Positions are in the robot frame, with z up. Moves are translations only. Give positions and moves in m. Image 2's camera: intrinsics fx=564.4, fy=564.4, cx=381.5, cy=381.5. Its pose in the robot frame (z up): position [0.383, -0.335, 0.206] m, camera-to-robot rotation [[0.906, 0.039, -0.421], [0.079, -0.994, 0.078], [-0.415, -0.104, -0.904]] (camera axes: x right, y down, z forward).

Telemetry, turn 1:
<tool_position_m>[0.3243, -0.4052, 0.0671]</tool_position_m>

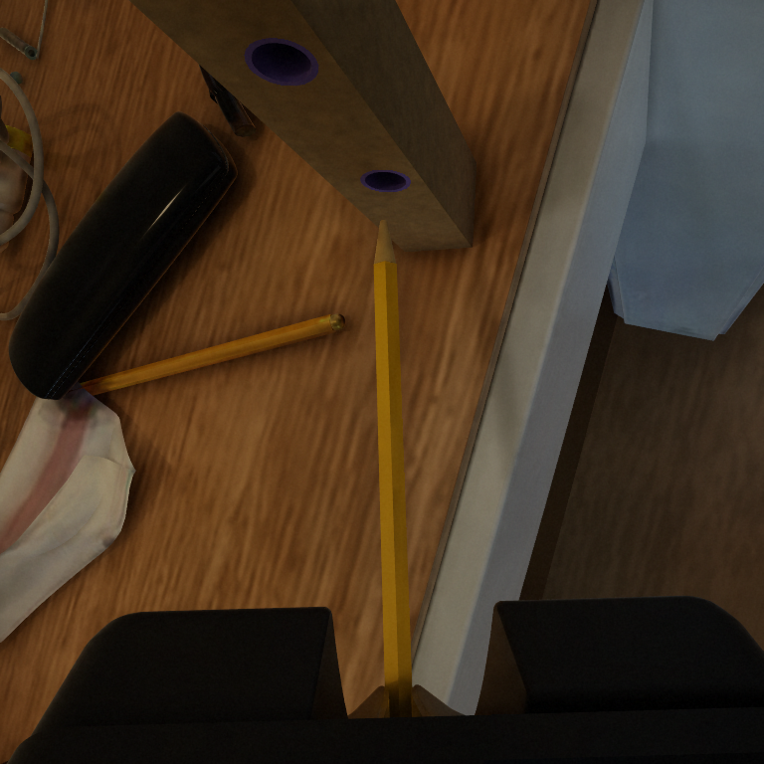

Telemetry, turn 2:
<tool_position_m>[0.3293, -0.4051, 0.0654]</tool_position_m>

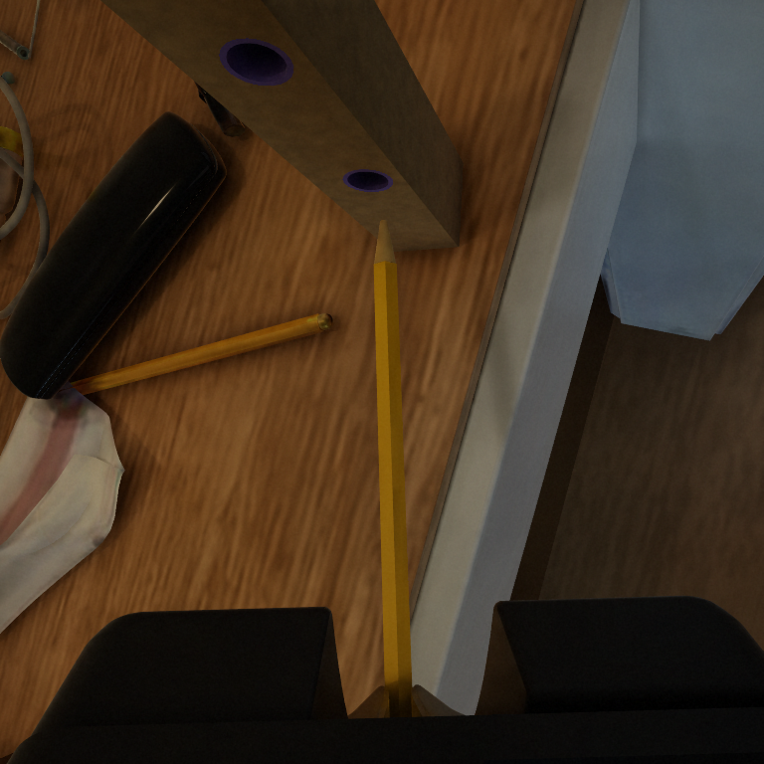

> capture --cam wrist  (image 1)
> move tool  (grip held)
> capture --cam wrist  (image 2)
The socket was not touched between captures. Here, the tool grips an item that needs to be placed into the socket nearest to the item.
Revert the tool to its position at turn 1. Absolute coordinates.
[0.3243, -0.4052, 0.0671]
